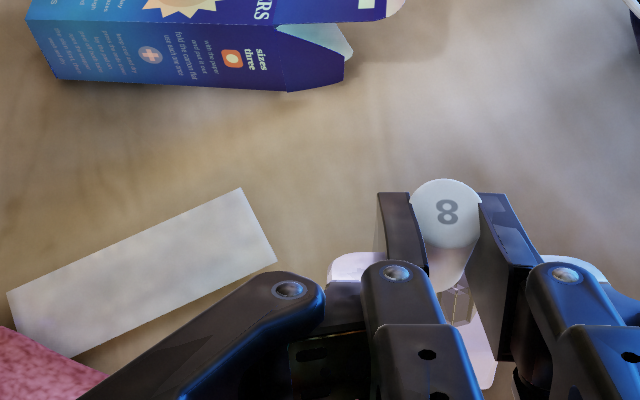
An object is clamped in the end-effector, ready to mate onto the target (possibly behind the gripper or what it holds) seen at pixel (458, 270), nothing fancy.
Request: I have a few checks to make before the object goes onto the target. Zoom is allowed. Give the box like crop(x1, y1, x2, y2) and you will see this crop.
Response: crop(330, 160, 510, 340)
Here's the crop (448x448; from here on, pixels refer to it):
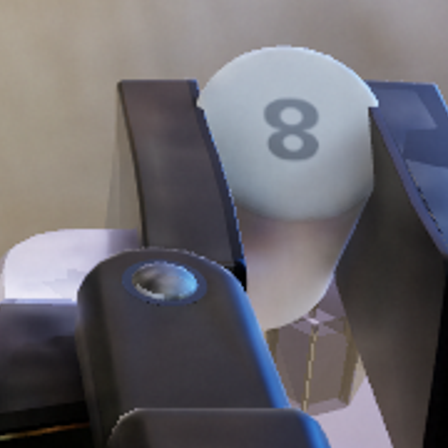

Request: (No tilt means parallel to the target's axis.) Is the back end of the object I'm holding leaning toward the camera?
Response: Yes.

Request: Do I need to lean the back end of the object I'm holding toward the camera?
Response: No.

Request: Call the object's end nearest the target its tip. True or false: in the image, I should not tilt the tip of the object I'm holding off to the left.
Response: True

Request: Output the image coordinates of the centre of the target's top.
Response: (319, 276)

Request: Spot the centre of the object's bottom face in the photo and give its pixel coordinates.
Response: (247, 247)

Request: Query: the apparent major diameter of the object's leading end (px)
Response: 179 px

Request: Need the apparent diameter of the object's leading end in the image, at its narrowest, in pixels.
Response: 160 px

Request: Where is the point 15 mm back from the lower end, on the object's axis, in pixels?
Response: (270, 187)

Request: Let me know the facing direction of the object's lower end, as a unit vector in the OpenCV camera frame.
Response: [-0.01, 0.45, 0.89]

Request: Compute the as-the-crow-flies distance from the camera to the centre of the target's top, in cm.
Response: 19.6 cm

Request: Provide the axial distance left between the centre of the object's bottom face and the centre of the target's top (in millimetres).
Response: 6.5 mm

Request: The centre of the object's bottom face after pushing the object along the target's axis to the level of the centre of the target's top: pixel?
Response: (246, 273)
